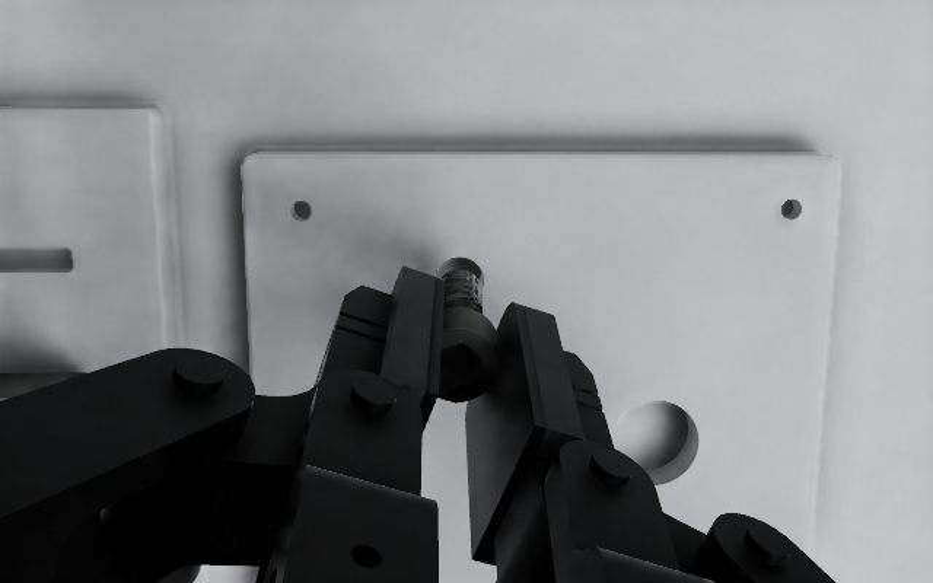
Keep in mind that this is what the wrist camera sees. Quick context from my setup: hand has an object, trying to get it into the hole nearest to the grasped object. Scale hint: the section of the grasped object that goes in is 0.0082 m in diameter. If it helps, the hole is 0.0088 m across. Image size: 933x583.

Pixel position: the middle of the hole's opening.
(459, 281)
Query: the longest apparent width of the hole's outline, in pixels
48
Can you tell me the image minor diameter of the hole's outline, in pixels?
47
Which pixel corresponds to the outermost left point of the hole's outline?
(435, 281)
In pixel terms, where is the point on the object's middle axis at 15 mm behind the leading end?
(457, 327)
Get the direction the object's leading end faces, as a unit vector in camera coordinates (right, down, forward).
[0.00, -0.41, 0.91]
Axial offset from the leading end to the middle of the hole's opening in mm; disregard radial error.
Unclear from nearly end-on: probably 0 to 11 mm. A side view would help.
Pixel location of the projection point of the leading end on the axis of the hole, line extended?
(459, 289)
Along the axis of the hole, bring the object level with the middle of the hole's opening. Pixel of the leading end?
(457, 281)
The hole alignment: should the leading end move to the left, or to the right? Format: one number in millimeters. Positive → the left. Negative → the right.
-0.2
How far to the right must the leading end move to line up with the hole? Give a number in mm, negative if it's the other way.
0.2
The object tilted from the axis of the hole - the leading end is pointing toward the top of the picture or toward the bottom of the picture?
up
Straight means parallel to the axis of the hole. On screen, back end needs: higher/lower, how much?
Higher, 13°
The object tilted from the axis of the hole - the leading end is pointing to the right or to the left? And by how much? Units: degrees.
1 degree right
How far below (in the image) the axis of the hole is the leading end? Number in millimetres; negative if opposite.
0.1
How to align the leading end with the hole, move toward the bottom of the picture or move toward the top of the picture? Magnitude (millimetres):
0.1 mm up
